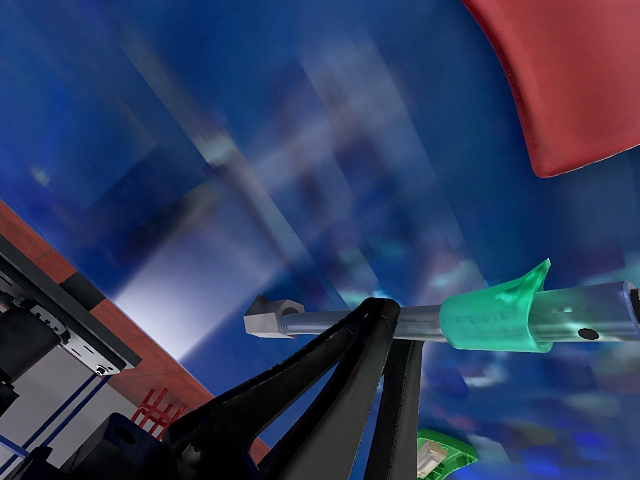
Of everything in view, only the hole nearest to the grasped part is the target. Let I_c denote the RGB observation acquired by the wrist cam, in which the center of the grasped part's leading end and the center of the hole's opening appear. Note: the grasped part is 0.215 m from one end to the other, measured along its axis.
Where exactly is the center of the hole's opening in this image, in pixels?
(291, 318)

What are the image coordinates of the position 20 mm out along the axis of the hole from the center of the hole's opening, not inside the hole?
(311, 316)

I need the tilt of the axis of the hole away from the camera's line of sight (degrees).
28.6°

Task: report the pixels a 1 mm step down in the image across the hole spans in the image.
1.9

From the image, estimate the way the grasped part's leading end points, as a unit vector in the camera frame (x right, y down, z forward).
[-0.56, 0.24, 0.80]

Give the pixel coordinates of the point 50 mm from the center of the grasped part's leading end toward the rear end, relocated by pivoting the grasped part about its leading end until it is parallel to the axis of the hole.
(346, 322)

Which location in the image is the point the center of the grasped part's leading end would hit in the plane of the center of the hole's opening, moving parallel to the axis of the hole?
(284, 325)

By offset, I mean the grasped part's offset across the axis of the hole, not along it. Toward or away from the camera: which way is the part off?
Toward the camera

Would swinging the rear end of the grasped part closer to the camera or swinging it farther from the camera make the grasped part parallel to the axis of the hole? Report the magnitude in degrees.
Closer, 0.2°

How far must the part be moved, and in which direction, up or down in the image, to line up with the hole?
3.1 mm up

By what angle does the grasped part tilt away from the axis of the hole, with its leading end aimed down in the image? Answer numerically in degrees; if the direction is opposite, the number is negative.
-0.2
